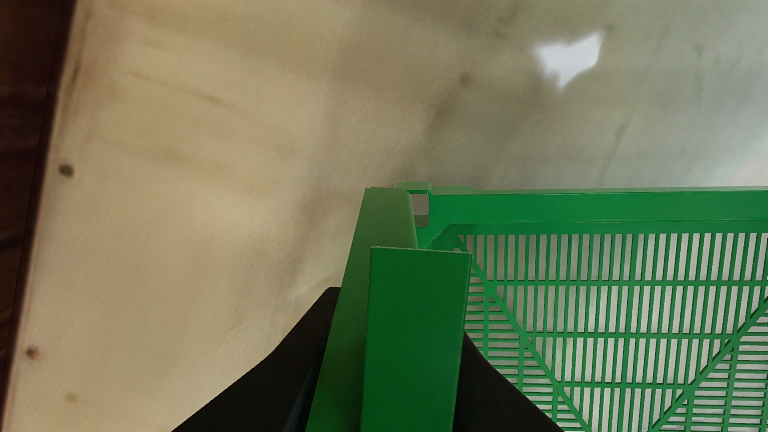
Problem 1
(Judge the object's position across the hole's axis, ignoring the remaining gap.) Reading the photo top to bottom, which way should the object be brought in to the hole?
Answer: Toward the bottom

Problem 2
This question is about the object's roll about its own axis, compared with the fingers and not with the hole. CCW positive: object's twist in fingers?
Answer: -3°

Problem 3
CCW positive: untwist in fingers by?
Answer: +3°

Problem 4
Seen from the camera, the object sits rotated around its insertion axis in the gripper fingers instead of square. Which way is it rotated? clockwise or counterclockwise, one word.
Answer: clockwise

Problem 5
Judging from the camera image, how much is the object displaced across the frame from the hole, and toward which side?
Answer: 10.3 mm toward the left

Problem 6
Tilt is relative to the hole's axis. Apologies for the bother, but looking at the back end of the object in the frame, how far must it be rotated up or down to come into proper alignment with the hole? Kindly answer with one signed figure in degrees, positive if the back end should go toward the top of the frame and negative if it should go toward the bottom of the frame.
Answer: +3°

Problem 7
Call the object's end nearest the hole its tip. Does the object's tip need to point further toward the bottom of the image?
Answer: Yes

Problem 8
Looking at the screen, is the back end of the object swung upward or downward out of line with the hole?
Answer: downward

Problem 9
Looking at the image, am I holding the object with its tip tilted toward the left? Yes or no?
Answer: Yes

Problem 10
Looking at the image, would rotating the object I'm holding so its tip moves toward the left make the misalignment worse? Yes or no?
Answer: Yes

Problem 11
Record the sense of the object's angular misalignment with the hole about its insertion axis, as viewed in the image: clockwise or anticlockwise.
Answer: clockwise

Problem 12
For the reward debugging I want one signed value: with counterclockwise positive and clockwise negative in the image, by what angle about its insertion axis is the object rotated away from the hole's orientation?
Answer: -6°
